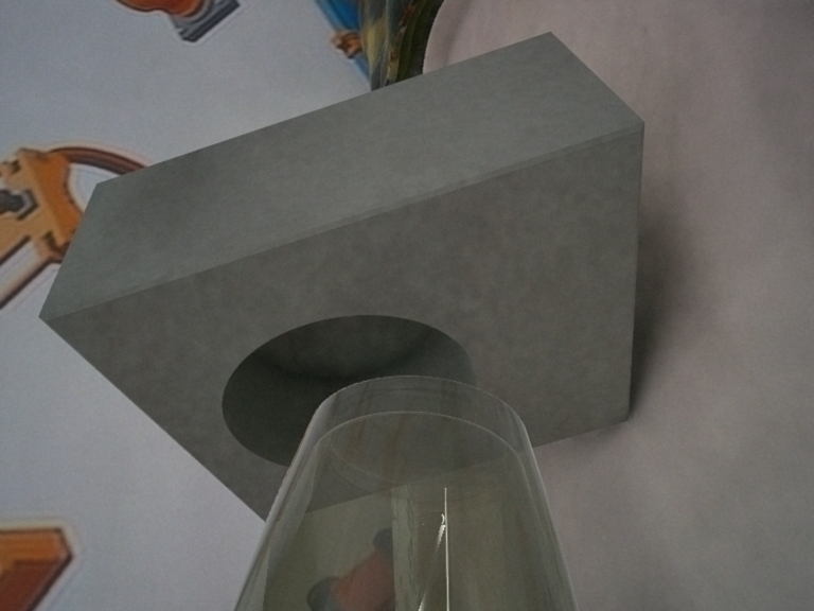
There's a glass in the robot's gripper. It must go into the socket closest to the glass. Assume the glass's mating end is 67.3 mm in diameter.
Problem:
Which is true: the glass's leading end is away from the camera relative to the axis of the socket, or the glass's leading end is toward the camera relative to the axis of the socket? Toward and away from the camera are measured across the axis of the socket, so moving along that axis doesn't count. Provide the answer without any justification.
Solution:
toward
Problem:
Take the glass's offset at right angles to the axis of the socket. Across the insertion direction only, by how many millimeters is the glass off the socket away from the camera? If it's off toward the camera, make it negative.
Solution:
-5.3 mm
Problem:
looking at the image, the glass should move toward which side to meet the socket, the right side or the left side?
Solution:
the left side
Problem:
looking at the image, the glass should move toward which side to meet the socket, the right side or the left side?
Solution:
the left side
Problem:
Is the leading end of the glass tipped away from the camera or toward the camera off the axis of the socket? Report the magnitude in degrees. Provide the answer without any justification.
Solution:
toward, 1 degree
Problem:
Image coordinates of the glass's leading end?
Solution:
(418, 437)
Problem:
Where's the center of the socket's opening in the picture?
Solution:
(354, 404)
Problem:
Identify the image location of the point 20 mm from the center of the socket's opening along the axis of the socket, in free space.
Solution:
(361, 468)
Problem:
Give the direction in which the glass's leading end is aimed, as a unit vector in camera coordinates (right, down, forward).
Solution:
[0.07, -0.72, 0.69]
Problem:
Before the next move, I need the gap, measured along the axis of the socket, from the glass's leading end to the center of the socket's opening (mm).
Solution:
17.4 mm
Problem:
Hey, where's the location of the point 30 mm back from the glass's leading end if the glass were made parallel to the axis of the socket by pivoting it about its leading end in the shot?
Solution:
(443, 557)
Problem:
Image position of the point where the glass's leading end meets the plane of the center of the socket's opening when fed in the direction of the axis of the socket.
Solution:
(407, 383)
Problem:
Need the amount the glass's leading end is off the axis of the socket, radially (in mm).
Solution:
16.4 mm
